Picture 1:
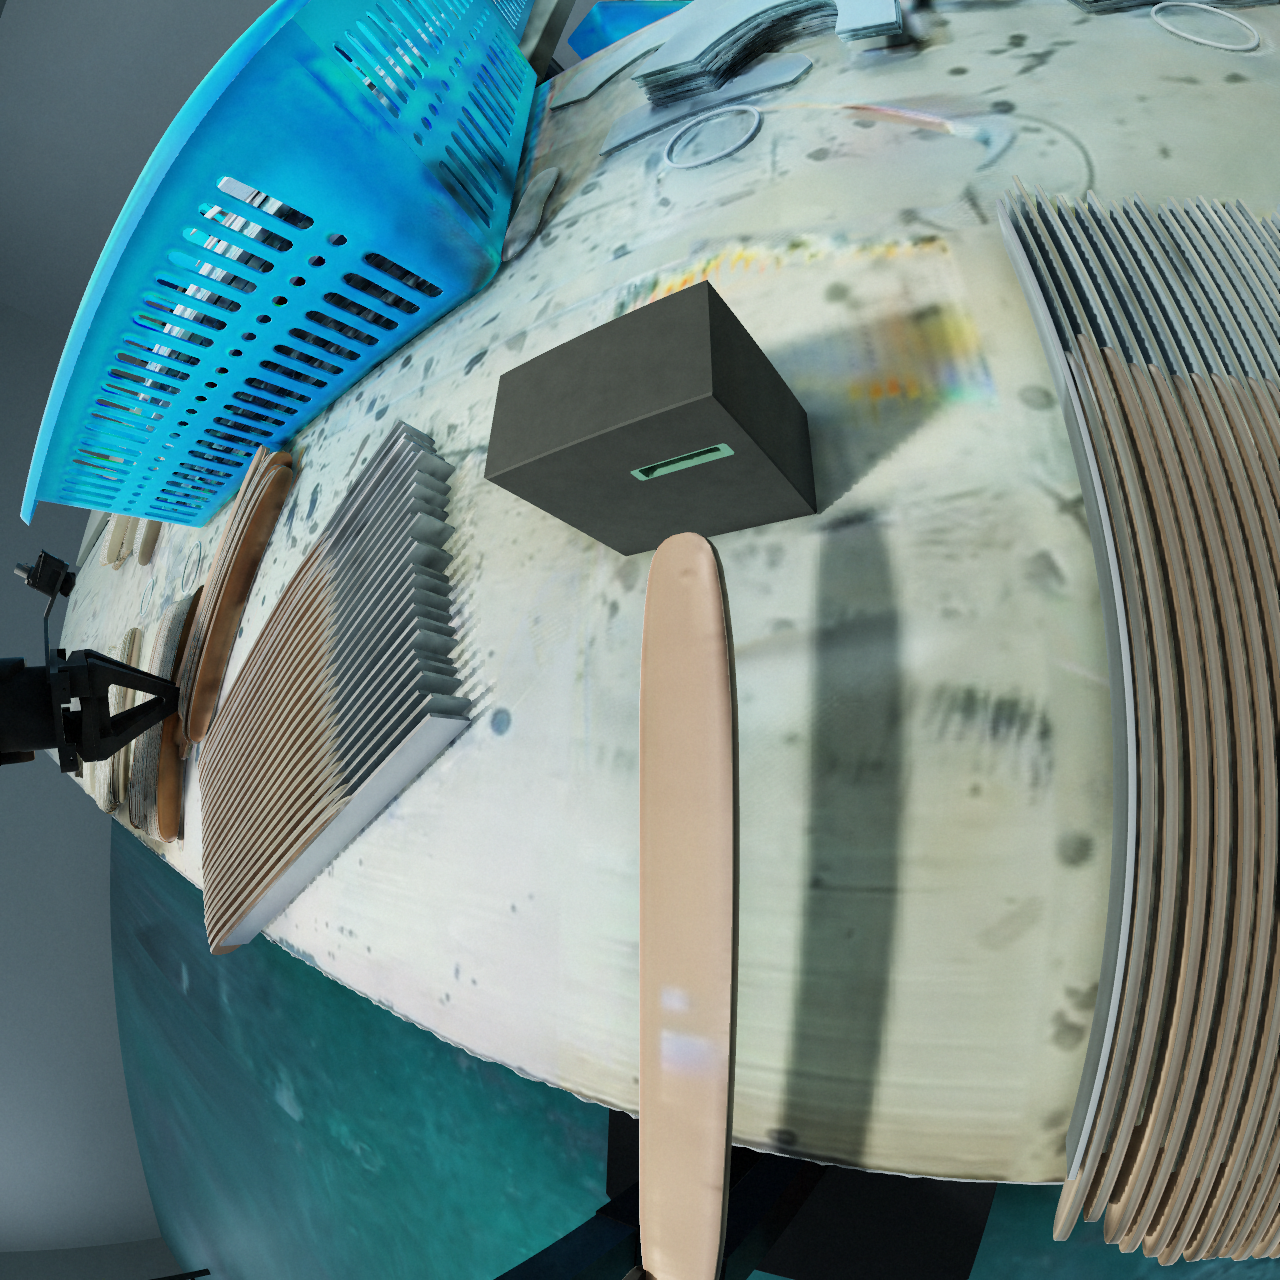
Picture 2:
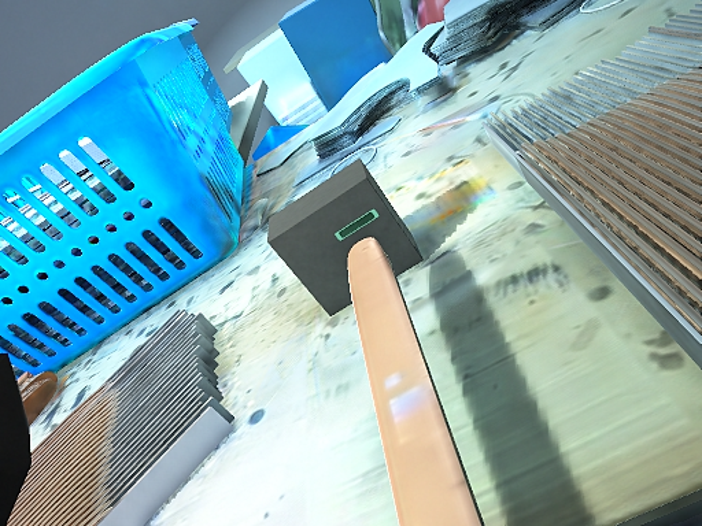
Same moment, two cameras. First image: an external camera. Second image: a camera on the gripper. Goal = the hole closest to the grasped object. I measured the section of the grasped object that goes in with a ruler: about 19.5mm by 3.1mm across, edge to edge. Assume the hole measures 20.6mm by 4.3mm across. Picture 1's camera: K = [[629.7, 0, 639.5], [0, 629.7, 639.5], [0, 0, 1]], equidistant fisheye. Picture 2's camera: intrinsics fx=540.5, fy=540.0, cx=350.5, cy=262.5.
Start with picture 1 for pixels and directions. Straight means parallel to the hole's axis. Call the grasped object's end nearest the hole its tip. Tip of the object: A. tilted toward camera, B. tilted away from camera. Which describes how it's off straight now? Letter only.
A
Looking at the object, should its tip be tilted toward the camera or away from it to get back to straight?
away
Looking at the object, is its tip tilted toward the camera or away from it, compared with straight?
toward
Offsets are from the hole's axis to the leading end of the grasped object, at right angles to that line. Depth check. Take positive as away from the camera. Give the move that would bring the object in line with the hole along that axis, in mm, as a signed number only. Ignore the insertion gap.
-2.3
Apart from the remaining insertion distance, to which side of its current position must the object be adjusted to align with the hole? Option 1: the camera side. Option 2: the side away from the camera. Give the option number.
1
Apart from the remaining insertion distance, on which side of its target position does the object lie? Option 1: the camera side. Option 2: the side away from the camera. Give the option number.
2
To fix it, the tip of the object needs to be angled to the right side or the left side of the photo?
It needs to be angled to the right side.
